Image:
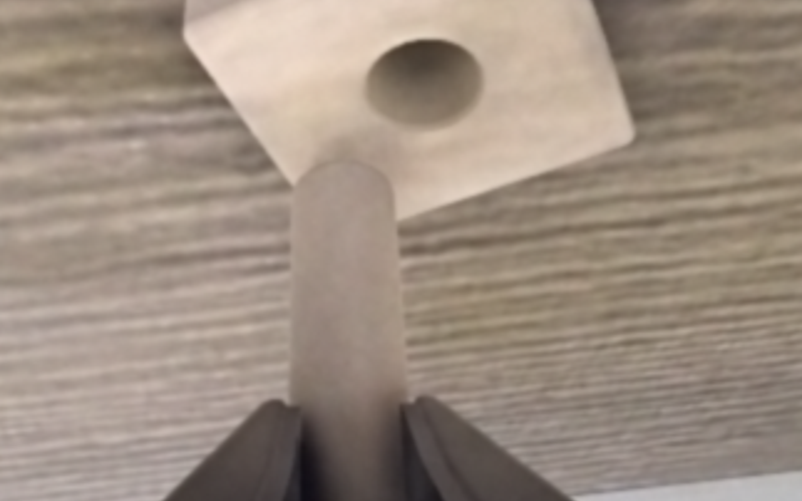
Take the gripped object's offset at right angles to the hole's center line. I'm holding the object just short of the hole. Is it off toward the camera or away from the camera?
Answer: It's off away from the camera.

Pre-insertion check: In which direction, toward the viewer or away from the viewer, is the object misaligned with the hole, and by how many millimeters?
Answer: Away from the viewer, 7.9 mm

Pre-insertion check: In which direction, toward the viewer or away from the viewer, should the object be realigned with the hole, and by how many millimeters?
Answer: Toward the viewer, 7.9 mm

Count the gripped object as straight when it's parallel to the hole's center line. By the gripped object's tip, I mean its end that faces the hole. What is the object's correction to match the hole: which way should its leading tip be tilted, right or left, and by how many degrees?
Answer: Left, 1.9 degrees

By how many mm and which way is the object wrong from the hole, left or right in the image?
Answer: 7.7 mm left

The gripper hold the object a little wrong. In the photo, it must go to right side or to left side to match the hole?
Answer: Right side
